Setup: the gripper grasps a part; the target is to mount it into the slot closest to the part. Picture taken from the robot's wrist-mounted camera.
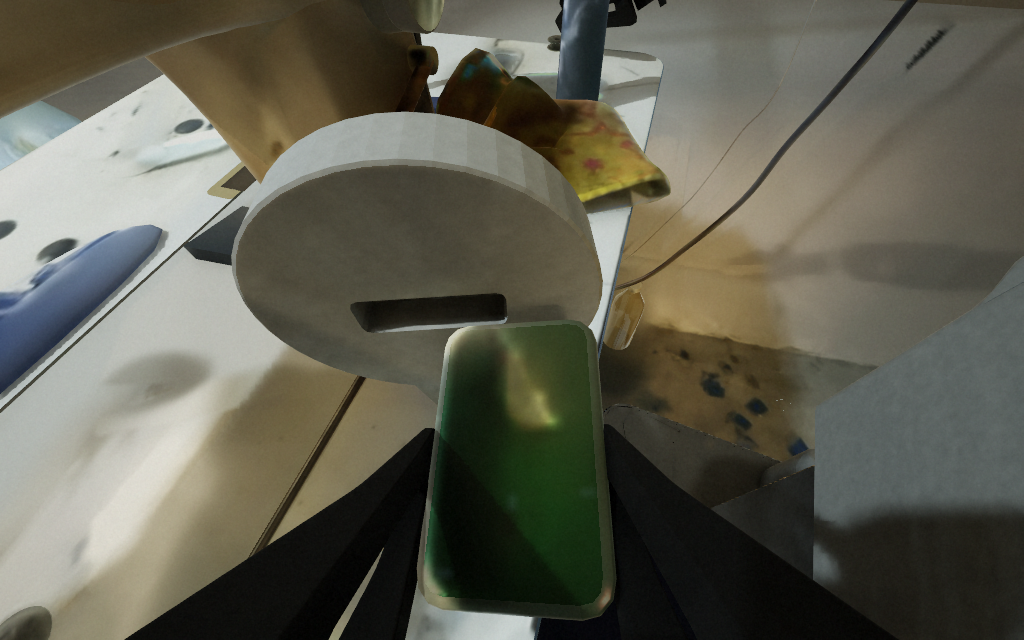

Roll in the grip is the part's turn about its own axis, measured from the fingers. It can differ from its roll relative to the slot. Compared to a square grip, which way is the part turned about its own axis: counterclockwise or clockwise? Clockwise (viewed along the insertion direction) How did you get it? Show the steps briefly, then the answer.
Across its leading end, its midline runs from (462, 333) to (583, 326)
Square in the fingers, that would run from (459, 328) to (583, 331)
So it's rolled about 10° counterclockwise
=> Counterclockwise
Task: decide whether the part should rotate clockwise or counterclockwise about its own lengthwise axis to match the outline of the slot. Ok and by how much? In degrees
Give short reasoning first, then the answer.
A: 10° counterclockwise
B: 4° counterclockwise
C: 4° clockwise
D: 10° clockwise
Across its leading end, its midline runs from (462, 333) to (583, 326)
Matched to the slot, that would run from (459, 329) to (583, 331)
So it's rolled about 10° counterclockwise
=> D
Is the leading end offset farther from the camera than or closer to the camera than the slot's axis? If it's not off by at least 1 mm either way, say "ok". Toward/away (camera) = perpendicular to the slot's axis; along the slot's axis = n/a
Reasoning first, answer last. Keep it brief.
Leading end at (521, 330), slot at (431, 314)
Gap along the axis ≈ 8.6 mm
Pushed straight in, it lands at (519, 309)
Its miss has a component of 4.2 px closer to the camera
Scale that way ≈ 1.71 px/mm
Offset = 4.2 / 1.71 = 2.5 mm
=> Closer
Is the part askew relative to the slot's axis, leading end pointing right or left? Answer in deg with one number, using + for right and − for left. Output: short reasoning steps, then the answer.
Leading end at (521, 330)
50 mm back along its center line: (517, 495)
If it were straight, that would be at (535, 492)
The difference has a component of 16.2 px left
At about 3.78 px/mm, that's 16.2 / 3.78 = 4.3 mm
Its back end leans asin(4.3 / 50) = 5° that way, so its leading end points right
=> +5
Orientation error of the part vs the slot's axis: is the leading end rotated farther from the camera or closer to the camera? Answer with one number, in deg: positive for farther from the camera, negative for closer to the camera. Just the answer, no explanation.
-5
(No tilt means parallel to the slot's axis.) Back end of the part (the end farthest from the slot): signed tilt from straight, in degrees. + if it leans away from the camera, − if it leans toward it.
5°
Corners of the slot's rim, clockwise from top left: (345, 302), (505, 292), (507, 324), (365, 333)
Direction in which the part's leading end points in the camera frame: [0.03, -0.87, 0.49]
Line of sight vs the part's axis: 62°
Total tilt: 7°
